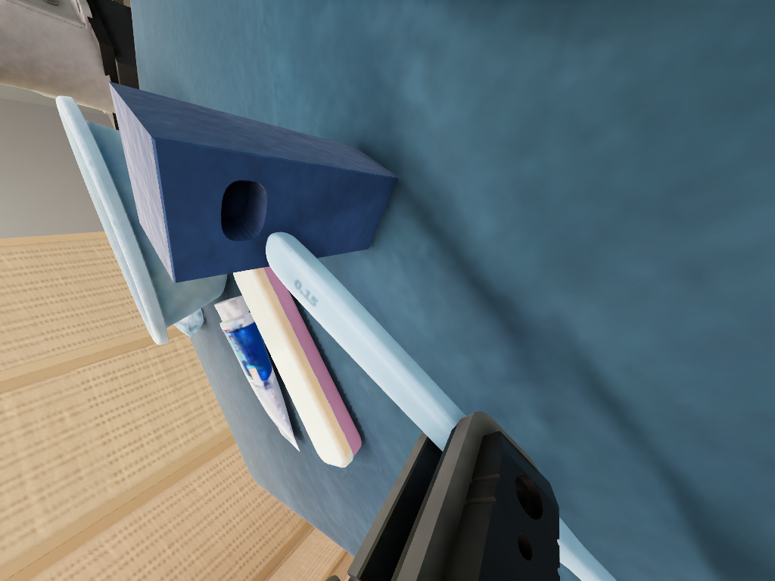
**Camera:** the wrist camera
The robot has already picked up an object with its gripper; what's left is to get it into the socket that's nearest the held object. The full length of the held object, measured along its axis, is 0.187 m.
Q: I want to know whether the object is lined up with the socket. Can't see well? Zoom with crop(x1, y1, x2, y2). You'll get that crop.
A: crop(190, 160, 450, 420)
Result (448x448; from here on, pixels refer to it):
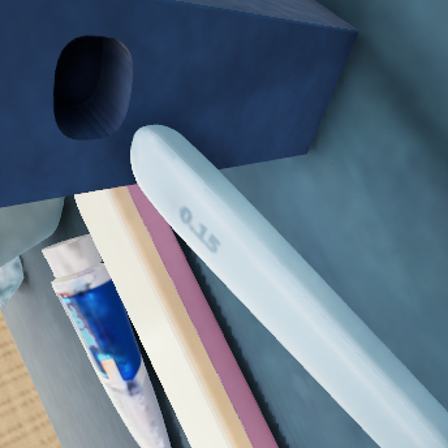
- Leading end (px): (137, 135)
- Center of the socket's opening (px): (94, 91)
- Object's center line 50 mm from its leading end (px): (319, 333)
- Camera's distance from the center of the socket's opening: 8.6 cm
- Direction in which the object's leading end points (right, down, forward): [-0.69, -0.71, 0.14]
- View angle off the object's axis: 56°
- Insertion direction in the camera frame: [-0.67, -0.65, 0.35]
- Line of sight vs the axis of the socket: 37°
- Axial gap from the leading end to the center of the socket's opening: 4 mm
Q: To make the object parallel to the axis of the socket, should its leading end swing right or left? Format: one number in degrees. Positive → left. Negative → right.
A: -1
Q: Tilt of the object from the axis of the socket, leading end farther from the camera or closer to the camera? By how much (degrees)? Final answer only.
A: Closer, 13°
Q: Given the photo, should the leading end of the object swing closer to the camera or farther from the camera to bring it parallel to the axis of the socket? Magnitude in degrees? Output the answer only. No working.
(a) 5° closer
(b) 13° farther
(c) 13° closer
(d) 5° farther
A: b
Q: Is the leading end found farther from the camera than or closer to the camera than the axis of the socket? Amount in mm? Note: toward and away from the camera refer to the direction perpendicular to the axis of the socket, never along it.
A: Farther, 9 mm
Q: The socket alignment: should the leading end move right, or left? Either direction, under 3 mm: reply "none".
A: none
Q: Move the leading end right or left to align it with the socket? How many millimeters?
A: Left, 1 mm
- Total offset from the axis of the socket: 9 mm
